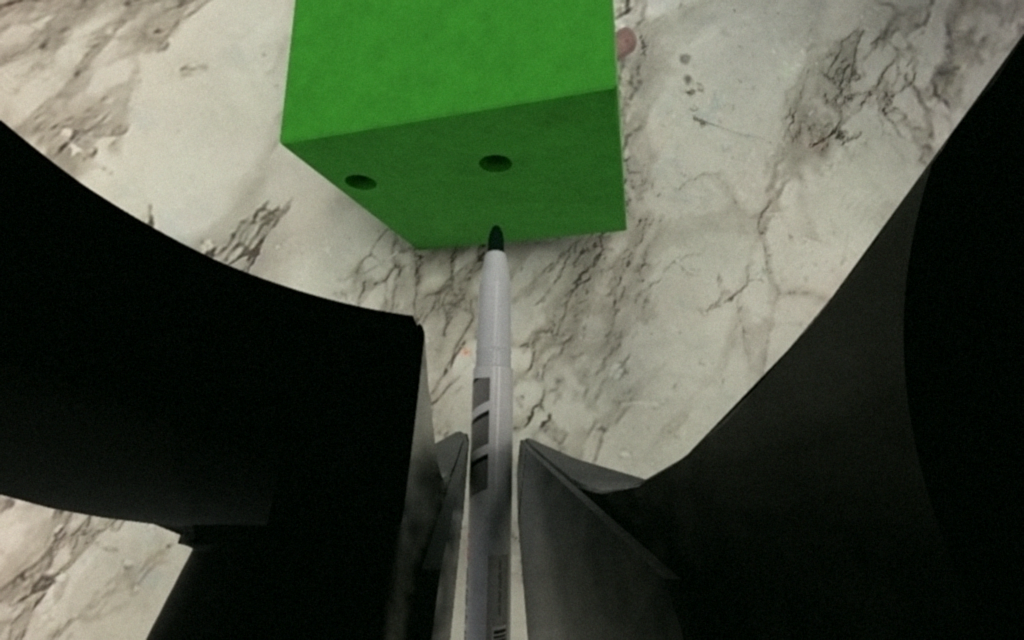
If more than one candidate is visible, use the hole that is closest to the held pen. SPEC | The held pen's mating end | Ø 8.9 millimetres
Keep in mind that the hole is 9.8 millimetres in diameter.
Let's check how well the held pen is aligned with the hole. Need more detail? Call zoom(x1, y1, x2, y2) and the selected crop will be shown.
zoom(360, 50, 620, 310)
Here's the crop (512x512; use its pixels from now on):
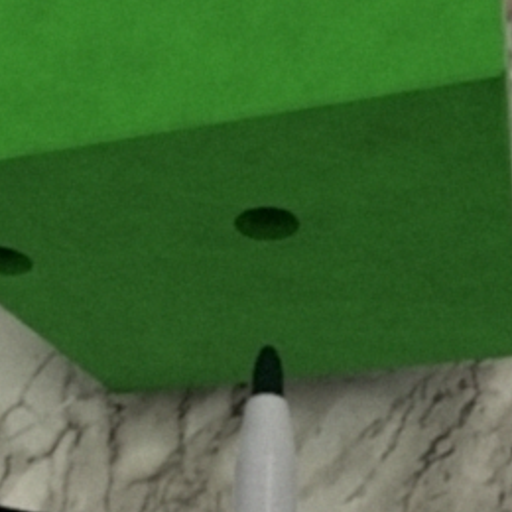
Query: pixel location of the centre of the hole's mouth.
(267, 224)
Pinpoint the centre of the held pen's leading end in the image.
(268, 344)
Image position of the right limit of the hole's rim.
(299, 225)
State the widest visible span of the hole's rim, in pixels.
65
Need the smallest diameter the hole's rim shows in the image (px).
34
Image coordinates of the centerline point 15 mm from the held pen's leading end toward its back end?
(266, 444)
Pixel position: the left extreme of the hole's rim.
(234, 223)
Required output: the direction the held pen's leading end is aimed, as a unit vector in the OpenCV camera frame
[0.01, -0.96, 0.27]
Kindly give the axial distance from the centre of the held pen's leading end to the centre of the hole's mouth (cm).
2.08
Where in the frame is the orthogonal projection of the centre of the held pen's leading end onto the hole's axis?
(266, 355)
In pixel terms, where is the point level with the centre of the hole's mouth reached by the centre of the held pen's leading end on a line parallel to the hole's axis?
(269, 210)
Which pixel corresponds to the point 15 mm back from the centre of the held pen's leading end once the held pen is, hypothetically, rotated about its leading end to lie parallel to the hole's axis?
(267, 446)
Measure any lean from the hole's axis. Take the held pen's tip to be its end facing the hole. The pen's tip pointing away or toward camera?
away
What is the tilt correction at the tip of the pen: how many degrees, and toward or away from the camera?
4° toward the camera
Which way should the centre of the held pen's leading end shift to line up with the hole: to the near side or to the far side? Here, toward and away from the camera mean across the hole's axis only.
far side
